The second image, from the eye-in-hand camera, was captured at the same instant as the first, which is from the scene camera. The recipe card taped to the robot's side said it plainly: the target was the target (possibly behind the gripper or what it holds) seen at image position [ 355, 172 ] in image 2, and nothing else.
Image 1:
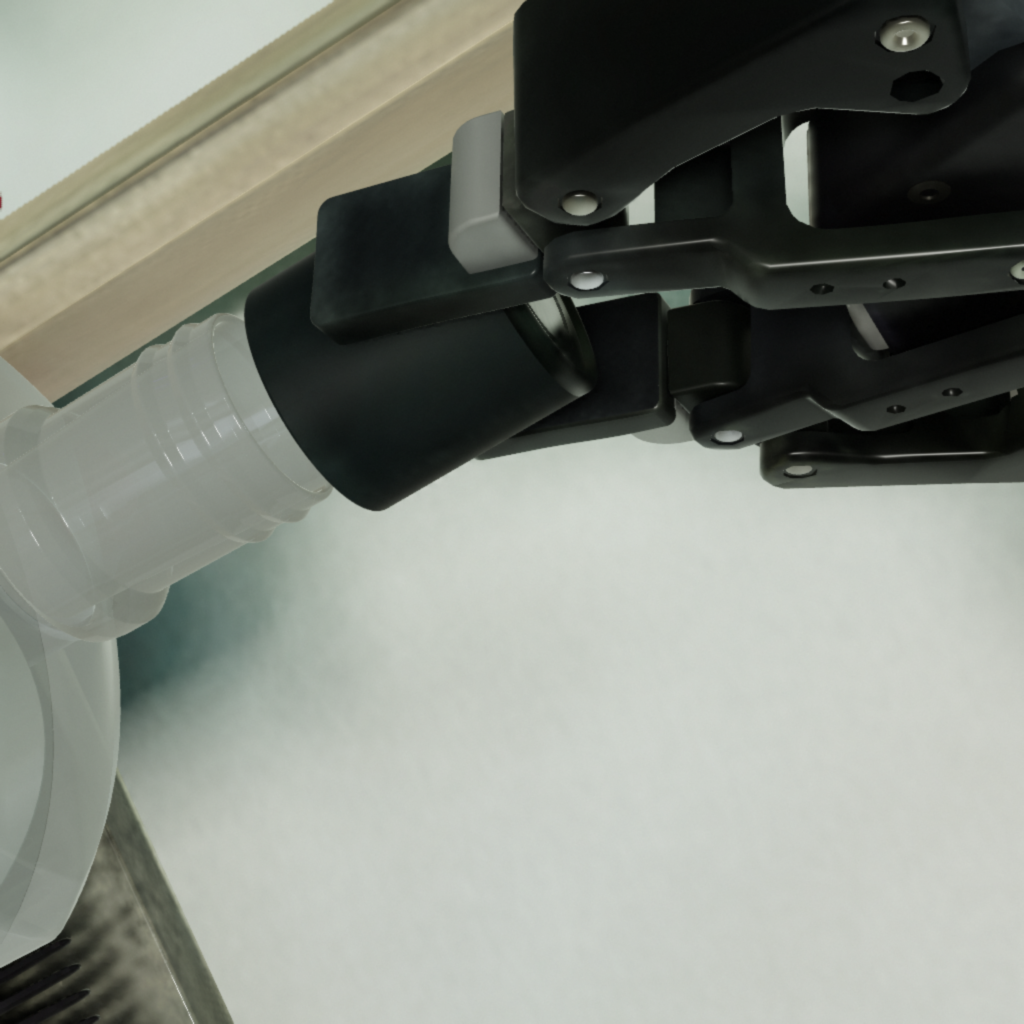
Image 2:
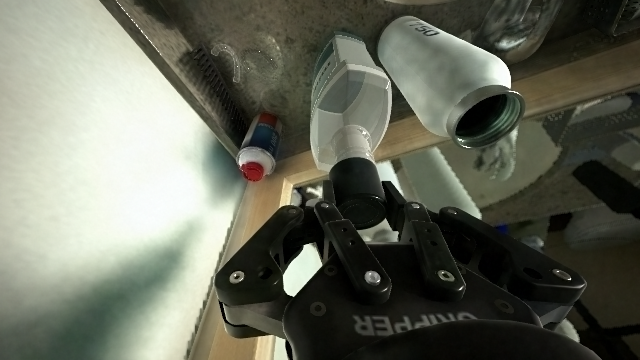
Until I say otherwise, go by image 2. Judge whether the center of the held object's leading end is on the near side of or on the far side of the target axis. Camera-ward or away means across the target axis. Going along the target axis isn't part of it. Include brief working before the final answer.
Image 2: leading end at x=352, y=176, target at x=355, y=172
Image 1: leading end at x=320, y=400, target at x=275, y=404
Let g be the gap along the axis, d the offset away from image 2's camera, and s the offset to the right in image 2
s ≈ -2.9 mm
In image 2 it looks 2.8 mm out along the axis: 0.68 g + 0.73 d + 0.01 s = 2.8
In image 1 it looks 3.0 mm across the axis (down is positive): -0.92 d - 0.4 s = 3.0
Solving: g = 6.3 mm, d = -2.0 mm
Answer: Near side
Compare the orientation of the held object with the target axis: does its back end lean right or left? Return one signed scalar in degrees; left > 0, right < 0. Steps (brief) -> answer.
Leading end at x=352, y=176
30 mm back along its center line: x=357, y=203
If it were straight, that would be at x=357, y=203
The difference has a component of 0.3 px right
At about 1.36 px/mm, that's 0.3 / 1.36 = 0.2 mm
Its back end leans asin(0.2 / 30) = 0° that way
Answer: 0
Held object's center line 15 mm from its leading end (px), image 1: x=397, y=354
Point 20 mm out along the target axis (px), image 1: x=378, y=343
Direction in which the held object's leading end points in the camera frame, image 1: [-0.85, 0.46, 0.26]
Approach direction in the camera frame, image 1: [-0.85, 0.47, 0.25]
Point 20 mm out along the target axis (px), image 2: x=358, y=188
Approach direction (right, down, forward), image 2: [-0.01, -0.70, 0.71]
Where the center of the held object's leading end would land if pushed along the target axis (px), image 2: x=351, y=171
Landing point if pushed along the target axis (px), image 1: x=288, y=418
